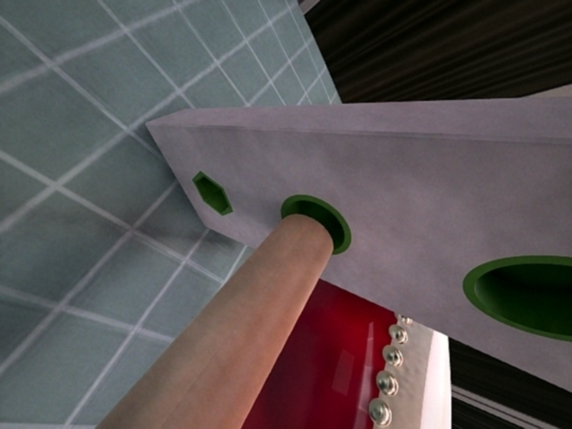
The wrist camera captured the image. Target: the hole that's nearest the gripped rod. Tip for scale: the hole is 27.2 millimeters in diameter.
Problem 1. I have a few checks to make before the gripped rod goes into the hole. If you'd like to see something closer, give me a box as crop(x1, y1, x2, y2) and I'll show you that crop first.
crop(120, 129, 420, 429)
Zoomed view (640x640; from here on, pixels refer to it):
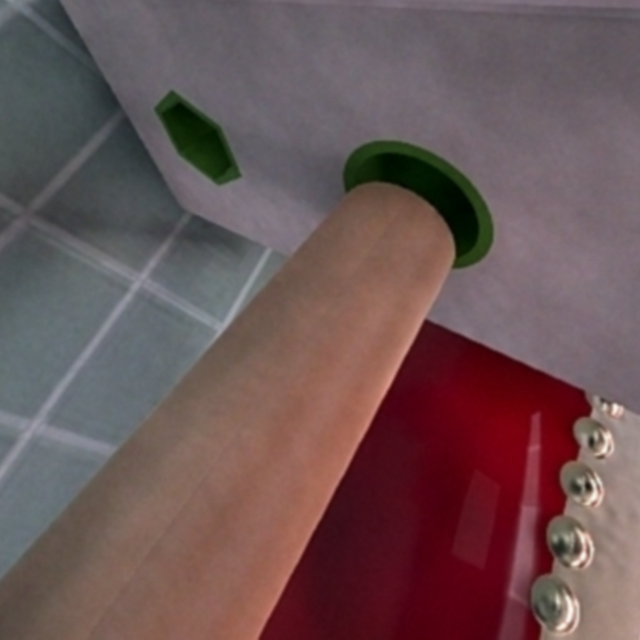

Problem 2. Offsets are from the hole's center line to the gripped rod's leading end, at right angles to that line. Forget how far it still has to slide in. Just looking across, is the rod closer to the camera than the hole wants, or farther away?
farther away

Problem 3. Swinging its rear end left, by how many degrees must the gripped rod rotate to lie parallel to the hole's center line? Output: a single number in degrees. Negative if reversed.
0.5

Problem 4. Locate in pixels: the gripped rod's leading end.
(401, 224)

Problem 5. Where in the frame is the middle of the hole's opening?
(411, 209)

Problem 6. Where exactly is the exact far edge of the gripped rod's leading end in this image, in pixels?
(383, 249)

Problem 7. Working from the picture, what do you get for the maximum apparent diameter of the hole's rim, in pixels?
141 px

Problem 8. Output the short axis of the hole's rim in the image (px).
86 px

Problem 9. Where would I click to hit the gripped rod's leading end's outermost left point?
(354, 190)

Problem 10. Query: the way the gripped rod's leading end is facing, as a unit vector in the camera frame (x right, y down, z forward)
[0.53, -0.60, 0.60]

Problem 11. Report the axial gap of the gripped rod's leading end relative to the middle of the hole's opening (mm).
1.5 mm

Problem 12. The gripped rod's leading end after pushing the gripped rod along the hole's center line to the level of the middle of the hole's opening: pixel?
(405, 219)

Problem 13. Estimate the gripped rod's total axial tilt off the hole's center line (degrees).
0.9°
